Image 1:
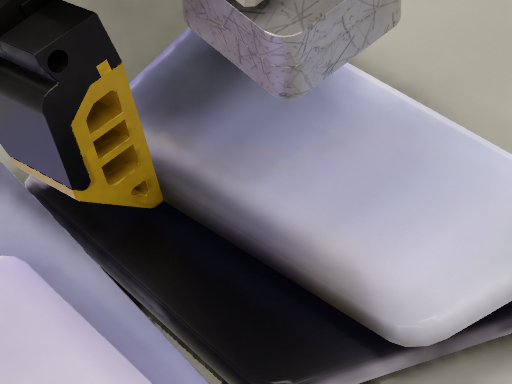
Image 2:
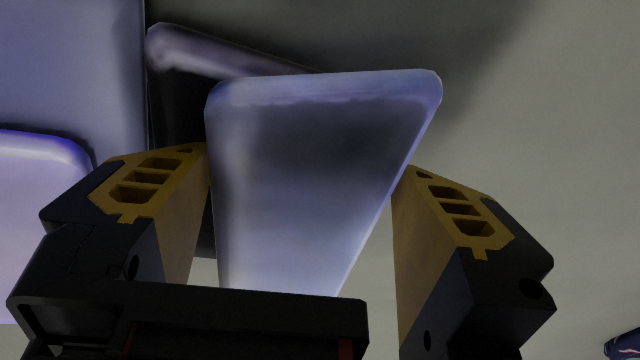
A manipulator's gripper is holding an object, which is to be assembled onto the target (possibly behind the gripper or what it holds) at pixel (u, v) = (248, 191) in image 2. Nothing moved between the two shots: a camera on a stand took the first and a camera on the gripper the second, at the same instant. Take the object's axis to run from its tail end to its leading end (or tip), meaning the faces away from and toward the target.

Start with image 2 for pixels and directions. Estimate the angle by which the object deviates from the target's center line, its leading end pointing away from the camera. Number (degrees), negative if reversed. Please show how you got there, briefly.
If it were straight, the object would be seen about 58° from end-on
It's seen about 55° from end-on
Its tail end leans 58 - 55 = 3° nearer to the camera, so its leading end points further from the camera
=> +3
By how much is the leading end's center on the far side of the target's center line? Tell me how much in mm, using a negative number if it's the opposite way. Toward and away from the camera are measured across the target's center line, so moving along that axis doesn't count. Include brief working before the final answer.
Image 2: leading end at (288, 217), target at (248, 191)
Image 1: leading end at (307, 177), target at (255, 231)
Let g be the gap along the axis, d the offset away from image 2's camera, and s the offset to the right in image 2
s ≈ 16.3 mm
In image 2 it looks 12.6 mm out along the axis: 0.81 g + 0.59 d - 0.03 s = 12.6
In image 1 it looks 12.9 mm out along the axis: 0.82 g - 0.45 d + 0.36 s = 12.9
Solving: g = 11.8 mm, d = 5.9 mm
=> +5.9
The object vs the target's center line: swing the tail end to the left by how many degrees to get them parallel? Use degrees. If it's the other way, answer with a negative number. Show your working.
Leading end at (288, 217)
10 mm back along its center line: (286, 236)
If it were straight, that would be at (290, 237)
The difference has a component of 4.0 px to the left
At about 2.34 px/mm, that's 4.0 / 2.34 = 1.7 mm
Its tail end leans asin(1.7 / 10) = 10° that way, so its leading end points to the right
=> -10
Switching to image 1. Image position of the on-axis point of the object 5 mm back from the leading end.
(302, 163)
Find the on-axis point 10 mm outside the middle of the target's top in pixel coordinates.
(251, 202)
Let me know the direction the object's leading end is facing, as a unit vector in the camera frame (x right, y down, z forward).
[0.28, 0.75, 0.61]
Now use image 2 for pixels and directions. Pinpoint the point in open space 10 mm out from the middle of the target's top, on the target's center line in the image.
(249, 210)
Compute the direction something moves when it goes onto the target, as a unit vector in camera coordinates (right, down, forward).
[-0.14, -0.79, 0.59]
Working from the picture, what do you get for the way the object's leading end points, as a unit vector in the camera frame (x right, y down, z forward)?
[0.03, -0.77, 0.64]
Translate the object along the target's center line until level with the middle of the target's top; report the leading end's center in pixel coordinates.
(285, 195)
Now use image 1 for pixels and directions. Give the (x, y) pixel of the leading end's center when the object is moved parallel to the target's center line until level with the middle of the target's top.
(311, 211)
